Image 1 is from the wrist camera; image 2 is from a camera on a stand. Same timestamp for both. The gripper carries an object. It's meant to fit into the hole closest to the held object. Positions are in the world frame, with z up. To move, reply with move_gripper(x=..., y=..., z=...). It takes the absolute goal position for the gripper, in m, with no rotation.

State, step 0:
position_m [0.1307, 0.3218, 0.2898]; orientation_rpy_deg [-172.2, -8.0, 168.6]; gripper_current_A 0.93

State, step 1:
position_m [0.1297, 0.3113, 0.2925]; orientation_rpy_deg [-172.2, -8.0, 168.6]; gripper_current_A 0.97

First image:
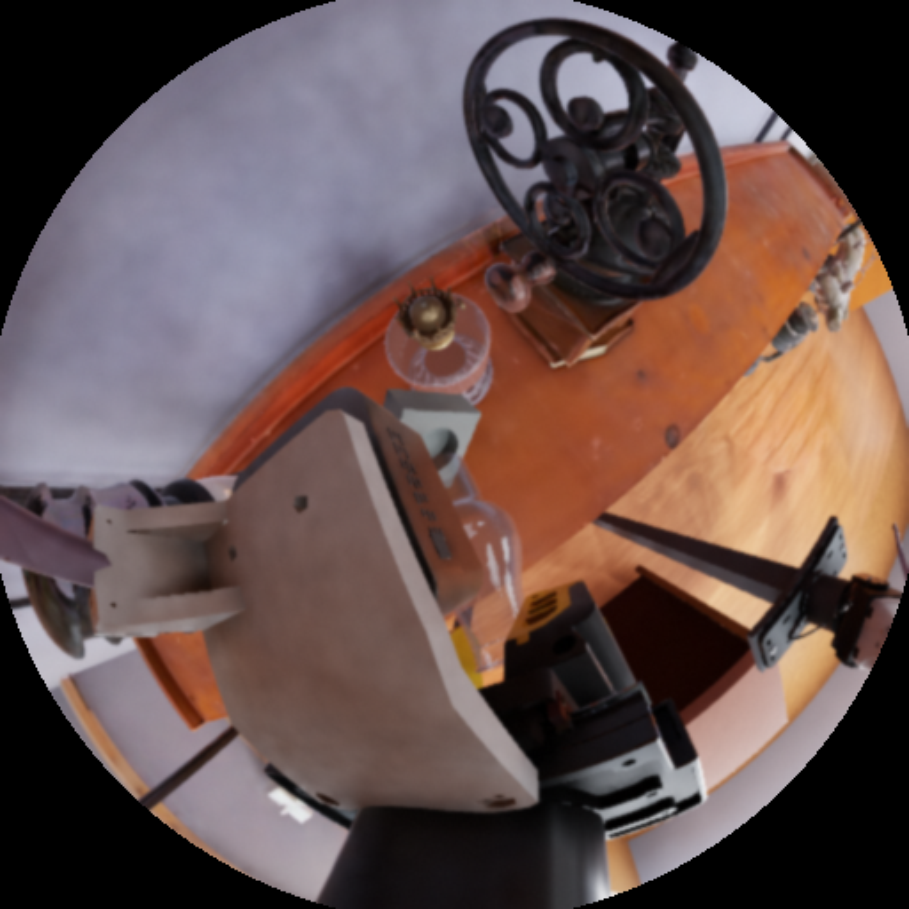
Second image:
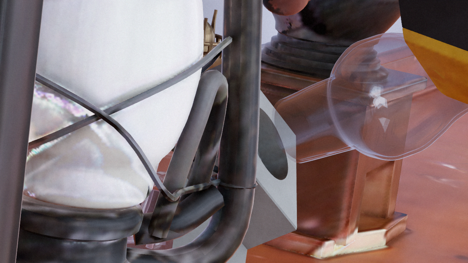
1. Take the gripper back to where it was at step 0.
move_gripper(x=0.1307, y=0.3218, z=0.2898)

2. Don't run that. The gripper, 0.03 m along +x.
move_gripper(x=0.1597, y=0.3113, z=0.2925)
